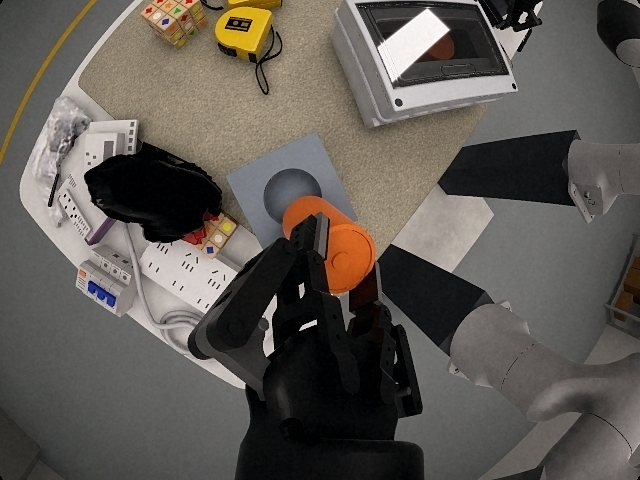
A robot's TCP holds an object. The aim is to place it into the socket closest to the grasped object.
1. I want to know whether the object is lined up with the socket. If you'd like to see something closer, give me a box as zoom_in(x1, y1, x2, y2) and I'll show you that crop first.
zoom_in(200, 110, 400, 310)
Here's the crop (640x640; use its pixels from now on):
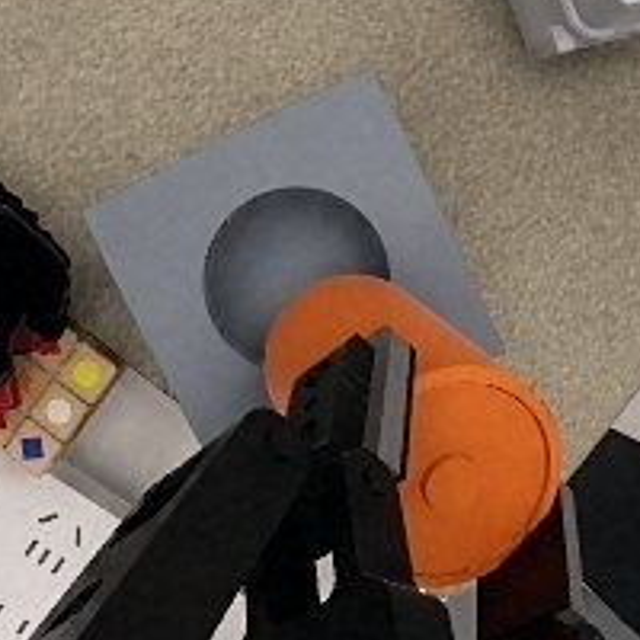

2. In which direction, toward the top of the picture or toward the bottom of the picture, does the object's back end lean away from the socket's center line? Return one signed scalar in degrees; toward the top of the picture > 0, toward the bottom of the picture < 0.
-11.3

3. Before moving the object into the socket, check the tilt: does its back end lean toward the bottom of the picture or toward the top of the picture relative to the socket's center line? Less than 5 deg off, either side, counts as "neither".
down

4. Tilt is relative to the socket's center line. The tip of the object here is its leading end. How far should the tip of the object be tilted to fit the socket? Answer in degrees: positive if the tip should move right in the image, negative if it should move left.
+8.2°

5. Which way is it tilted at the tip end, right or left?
left

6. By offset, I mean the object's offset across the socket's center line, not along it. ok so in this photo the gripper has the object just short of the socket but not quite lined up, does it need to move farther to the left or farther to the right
farther to the left

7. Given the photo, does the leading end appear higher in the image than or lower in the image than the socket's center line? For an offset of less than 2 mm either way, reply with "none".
lower

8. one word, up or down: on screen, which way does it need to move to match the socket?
up

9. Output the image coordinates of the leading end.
(349, 359)

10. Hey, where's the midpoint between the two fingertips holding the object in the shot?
(448, 447)

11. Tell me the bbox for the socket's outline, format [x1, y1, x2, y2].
[204, 188, 389, 373]

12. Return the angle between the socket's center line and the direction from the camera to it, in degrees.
3.1 deg

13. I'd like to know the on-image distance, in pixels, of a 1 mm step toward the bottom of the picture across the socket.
3.6

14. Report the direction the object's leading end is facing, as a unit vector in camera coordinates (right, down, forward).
[-0.28, -0.36, 0.89]

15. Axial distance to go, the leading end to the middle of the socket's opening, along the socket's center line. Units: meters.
Unclear from nearly end-on: roughly 0.0000 to 0.0100 m. A side view would settle it.

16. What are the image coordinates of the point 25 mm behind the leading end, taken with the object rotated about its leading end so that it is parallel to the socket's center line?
(360, 370)

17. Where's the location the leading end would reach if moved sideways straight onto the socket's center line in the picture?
(298, 281)

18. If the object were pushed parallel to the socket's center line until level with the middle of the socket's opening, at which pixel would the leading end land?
(347, 357)

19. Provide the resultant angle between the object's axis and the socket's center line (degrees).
14.0 deg
